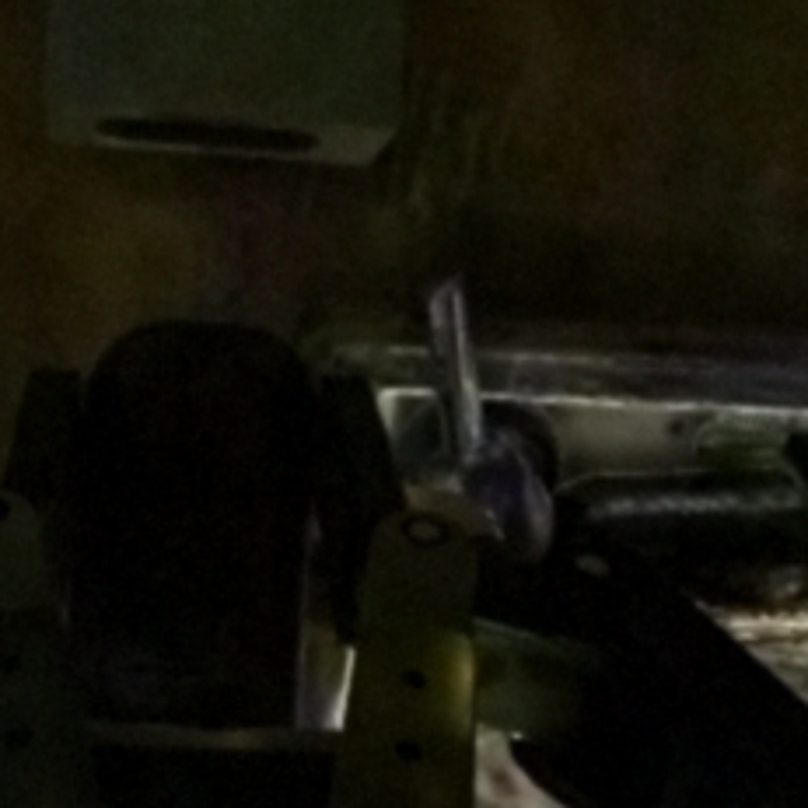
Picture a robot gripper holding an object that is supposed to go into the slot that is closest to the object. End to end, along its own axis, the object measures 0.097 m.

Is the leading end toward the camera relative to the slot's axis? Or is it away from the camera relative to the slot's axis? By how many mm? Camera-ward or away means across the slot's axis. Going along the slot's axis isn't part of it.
Unclear from this view: probably between 14.0 mm toward and 4.0 mm toward. A closer look or another angle would help.
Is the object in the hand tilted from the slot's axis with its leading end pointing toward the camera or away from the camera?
toward
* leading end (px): x=206, y=319
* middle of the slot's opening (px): x=206, y=135
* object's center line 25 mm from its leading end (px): x=194, y=483
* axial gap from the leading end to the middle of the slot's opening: 31.2 mm
